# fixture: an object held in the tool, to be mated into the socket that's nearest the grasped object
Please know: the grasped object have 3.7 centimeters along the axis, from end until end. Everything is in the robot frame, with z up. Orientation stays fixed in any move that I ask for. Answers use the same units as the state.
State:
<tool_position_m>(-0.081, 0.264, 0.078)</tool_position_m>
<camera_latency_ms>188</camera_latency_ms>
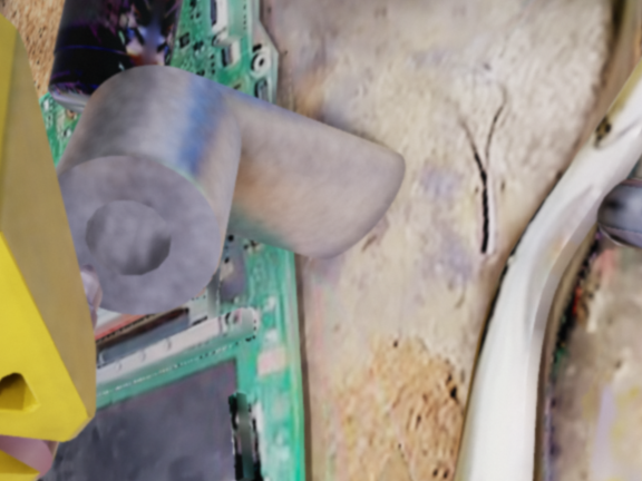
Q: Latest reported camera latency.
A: 188 ms
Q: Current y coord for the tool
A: 0.264 m
